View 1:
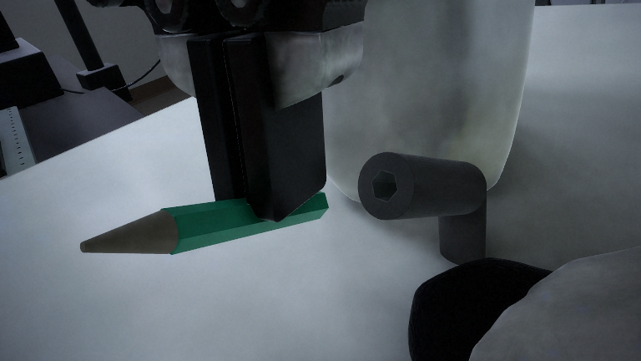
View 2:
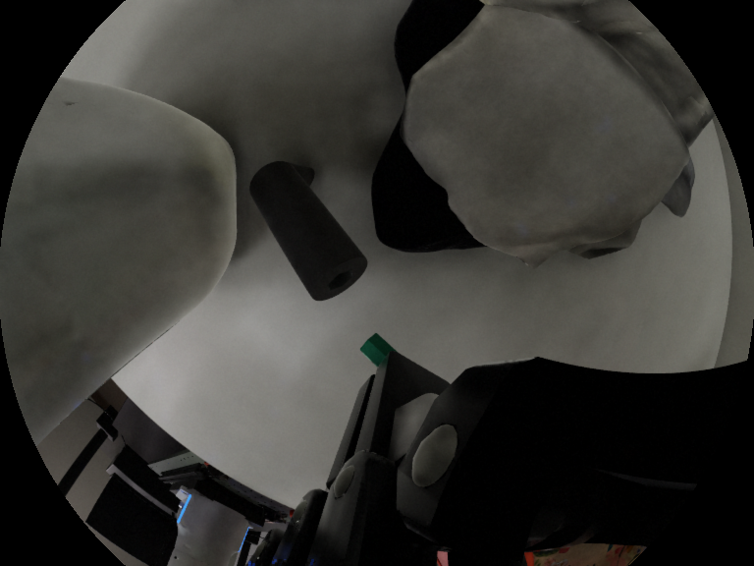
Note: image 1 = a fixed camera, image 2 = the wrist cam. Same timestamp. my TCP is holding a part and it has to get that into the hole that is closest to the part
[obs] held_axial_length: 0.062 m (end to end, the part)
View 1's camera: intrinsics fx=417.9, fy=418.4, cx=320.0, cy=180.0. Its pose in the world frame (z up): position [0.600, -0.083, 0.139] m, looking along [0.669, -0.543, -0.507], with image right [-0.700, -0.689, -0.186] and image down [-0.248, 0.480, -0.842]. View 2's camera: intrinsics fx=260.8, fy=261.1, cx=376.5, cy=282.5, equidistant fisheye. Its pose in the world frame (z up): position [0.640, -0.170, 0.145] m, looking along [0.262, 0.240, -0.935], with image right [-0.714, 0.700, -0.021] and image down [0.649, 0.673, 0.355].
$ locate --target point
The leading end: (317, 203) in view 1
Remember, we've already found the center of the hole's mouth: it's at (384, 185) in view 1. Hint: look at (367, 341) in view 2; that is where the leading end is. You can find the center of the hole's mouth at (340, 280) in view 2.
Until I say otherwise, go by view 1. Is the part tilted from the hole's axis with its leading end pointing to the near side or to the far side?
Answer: Far side
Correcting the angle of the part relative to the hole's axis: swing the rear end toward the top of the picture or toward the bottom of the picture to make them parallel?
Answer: Up
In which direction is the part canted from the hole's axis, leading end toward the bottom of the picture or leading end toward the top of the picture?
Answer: Up
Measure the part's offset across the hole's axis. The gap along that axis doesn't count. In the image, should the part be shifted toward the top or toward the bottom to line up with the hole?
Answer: Toward the top
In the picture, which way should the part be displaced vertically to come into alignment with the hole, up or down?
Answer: Up
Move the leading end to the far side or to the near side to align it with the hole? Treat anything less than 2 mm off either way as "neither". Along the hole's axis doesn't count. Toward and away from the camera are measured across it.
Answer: Near side
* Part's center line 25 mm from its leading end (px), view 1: (254, 215)
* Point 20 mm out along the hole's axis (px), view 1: (338, 184)
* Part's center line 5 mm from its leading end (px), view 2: (379, 352)
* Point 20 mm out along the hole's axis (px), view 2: (381, 335)
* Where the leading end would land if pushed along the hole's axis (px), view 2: (335, 297)
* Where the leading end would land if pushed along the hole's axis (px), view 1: (358, 202)
